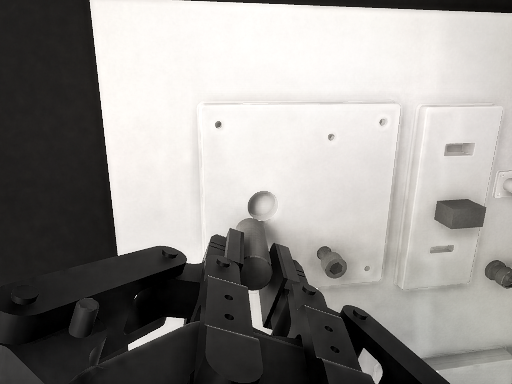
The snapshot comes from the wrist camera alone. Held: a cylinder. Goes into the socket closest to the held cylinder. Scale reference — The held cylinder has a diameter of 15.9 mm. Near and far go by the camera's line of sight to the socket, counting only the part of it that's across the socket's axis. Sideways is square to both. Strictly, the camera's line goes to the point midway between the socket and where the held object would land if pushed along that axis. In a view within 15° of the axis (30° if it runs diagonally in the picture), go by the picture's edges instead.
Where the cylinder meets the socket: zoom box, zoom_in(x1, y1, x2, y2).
zoom_in(170, 150, 320, 300)
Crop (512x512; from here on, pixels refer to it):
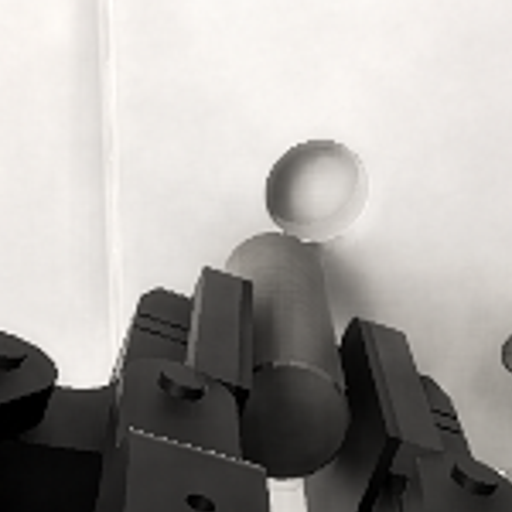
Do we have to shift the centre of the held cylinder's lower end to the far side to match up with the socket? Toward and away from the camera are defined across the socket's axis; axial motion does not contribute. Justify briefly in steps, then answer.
Leading end at (273, 279), socket at (317, 191)
Gap along the axis ≈ 9.6 mm
Pushed straight in, it lands at (263, 256)
Its miss has a component of 32.5 px to the far side
Scale that way ≈ 5.63 px/mm
Offset = 32.5 / 5.63 = 5.8 mm
=> No
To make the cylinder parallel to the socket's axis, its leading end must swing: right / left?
Left
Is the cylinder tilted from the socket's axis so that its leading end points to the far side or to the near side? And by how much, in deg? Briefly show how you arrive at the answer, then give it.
Leading end at (273, 279)
30 mm back along its center line: (279, 357)
If it were straight, that would be at (310, 366)
The difference has a component of 21.1 px to the near side
At about 6.54 px/mm, that's 21.1 / 6.54 = 3.2 mm
Its rear end leans asin(3.2 / 30) = 6° that way, so its leading end points to the far side
=> Far side, 6°
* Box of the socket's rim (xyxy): [265, 140, 368, 240]
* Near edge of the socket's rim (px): (295, 146)
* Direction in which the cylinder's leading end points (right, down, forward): [-0.04, -0.25, 0.97]
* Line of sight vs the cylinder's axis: 21°
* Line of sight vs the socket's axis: 23°
